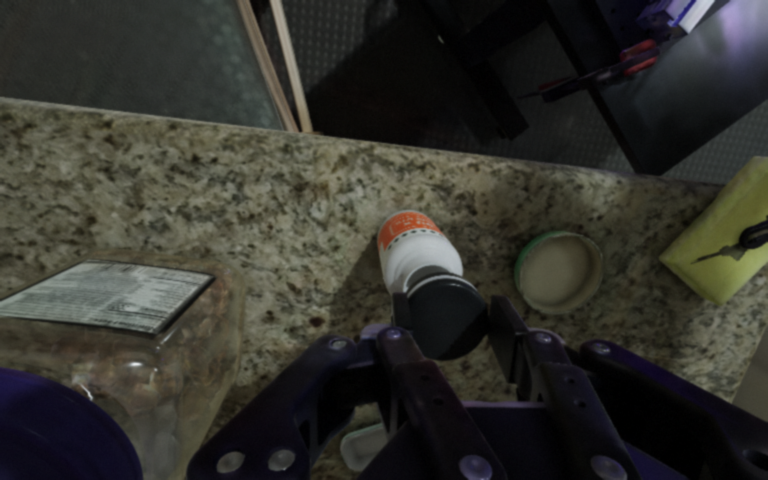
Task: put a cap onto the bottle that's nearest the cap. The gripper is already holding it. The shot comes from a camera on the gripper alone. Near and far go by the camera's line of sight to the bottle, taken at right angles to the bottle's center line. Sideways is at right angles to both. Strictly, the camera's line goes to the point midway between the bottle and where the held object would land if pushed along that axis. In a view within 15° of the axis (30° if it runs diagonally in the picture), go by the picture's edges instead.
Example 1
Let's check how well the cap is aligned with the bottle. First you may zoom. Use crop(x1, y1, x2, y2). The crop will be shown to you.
crop(390, 230, 530, 370)
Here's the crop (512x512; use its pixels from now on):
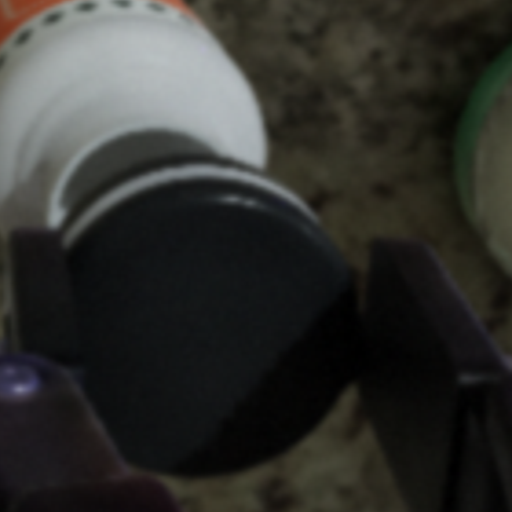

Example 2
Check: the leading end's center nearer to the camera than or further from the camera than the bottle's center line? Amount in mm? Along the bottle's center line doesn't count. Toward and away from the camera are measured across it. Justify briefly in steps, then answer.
Leading end at (184,293), bottle at (149,216)
Gap along the axis ≈ 28.8 mm
Pushed straight on, it lands at (143,207)
Its miss has a component of 11.0 px nearer to the camera
Scale that way ≈ 5.83 px/mm
Offset = 11.0 / 5.83 = 1.9 mm
So: nearer, 1.9 mm

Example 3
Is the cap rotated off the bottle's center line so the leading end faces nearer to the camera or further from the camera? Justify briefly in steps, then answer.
Leading end at (184,293)
10 mm back along its center line: (198,326)
If it were straight, that would be at (201,330)
The difference has a component of 4.7 px nearer to the camera
At about 6.9 px/mm, that's 4.7 / 6.9 = 0.7 mm
Its tail end leans asin(0.7 / 10) = 4° that way, so its leading end points further from the camera
So: further
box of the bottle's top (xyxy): [48, 121, 249, 308]
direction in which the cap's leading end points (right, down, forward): [-0.03, -0.23, 0.97]
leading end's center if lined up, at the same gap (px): (191,304)
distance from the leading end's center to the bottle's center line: 1.9 mm
